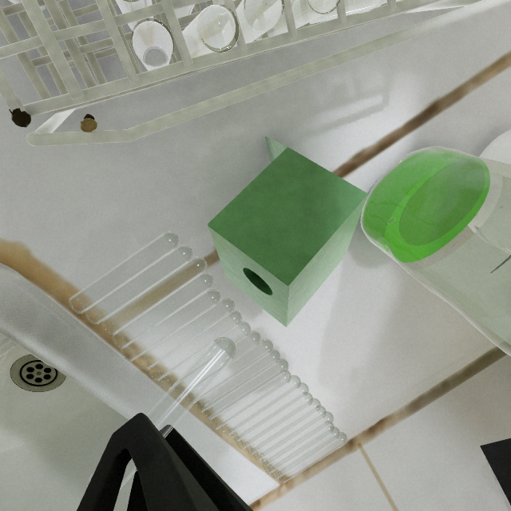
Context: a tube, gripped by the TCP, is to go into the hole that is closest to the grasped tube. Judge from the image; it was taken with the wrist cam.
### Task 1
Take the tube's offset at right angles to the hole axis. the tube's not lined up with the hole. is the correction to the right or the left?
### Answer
to the left

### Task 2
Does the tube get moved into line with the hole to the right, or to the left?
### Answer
left

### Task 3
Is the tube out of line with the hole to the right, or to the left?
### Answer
right

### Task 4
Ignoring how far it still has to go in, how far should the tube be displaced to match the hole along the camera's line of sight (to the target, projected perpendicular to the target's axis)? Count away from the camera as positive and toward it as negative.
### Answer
-5.7 mm
